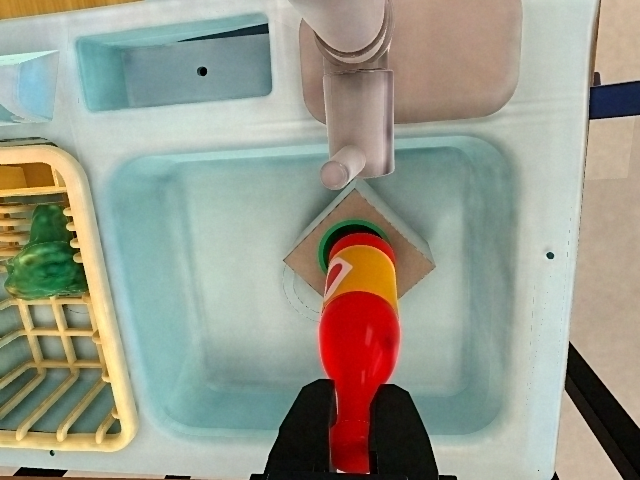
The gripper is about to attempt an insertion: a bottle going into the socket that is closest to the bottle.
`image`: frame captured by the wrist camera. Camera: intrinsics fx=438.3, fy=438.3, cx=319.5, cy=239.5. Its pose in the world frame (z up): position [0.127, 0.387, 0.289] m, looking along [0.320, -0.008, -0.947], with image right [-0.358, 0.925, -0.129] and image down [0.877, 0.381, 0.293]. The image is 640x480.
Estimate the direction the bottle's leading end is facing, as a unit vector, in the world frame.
[-0.22, -0.11, -0.97]

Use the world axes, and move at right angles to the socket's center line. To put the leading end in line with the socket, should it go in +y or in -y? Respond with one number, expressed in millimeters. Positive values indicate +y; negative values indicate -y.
-3.5

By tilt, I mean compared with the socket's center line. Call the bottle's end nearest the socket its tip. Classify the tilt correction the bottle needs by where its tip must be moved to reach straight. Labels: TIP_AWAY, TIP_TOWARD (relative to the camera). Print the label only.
TIP_AWAY

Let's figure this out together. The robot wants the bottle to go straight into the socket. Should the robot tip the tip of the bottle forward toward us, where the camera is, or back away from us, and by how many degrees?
Back away from us, 14 degrees.

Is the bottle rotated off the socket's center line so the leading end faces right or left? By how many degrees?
left, 3°

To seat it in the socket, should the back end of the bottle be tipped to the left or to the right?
left

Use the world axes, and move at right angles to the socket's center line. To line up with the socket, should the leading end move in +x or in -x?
+x
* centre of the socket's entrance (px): [355, 255]
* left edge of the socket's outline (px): [323, 251]
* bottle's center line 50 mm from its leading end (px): [359, 326]
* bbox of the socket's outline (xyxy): [323, 224, 387, 285]
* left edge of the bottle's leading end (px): [329, 255]
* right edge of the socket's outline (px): [387, 260]
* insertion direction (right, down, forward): [0.13, -0.29, 0.95]
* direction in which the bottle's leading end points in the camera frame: [0.10, -0.52, 0.85]
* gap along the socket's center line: 4.8 mm
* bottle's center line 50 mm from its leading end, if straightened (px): [356, 300]
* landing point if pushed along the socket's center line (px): [362, 256]
